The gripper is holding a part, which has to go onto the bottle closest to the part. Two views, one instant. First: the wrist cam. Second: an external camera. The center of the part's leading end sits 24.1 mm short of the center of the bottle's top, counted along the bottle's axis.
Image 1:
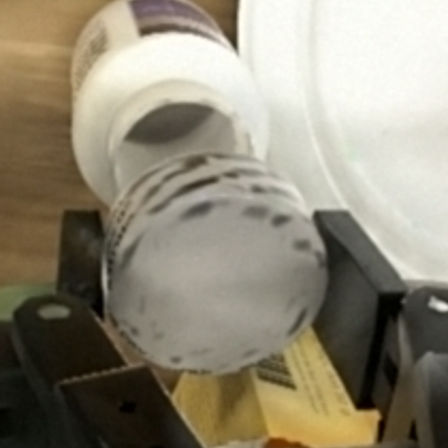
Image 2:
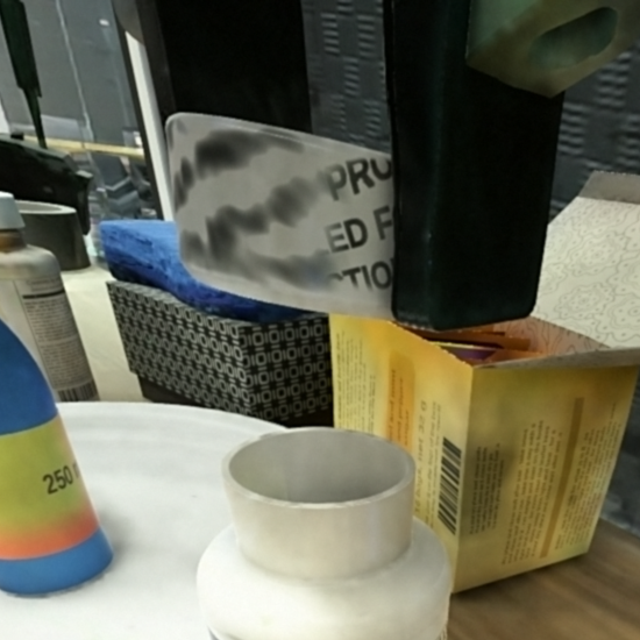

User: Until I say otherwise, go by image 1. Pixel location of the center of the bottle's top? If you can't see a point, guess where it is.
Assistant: [183, 167]
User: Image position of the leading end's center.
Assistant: [206, 238]
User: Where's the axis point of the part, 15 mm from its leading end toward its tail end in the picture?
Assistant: [217, 284]
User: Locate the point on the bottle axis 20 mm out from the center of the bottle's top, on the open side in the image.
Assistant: [195, 204]
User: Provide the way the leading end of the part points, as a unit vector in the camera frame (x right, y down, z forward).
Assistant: [0.03, -0.37, 0.93]
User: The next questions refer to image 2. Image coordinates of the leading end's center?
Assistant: [329, 295]
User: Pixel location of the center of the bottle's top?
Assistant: [322, 462]
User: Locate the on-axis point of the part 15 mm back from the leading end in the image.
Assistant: [331, 169]
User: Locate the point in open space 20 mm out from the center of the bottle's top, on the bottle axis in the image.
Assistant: [311, 332]
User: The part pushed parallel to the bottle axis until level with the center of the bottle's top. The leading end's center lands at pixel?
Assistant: [339, 450]
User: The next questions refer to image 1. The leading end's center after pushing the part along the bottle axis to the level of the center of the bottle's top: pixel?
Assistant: [190, 190]
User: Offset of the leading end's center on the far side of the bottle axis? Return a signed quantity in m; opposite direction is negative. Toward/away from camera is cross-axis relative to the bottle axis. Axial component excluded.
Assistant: 0.0055
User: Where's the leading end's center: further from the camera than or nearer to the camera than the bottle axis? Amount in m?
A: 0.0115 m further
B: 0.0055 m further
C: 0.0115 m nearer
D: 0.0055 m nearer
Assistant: B
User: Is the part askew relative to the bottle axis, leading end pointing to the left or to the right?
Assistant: right
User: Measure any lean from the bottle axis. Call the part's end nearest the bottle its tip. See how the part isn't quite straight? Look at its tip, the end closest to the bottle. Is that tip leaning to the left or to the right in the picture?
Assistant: Right
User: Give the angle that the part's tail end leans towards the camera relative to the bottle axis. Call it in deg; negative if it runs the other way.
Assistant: -6
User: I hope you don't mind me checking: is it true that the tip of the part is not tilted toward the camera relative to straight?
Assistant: No
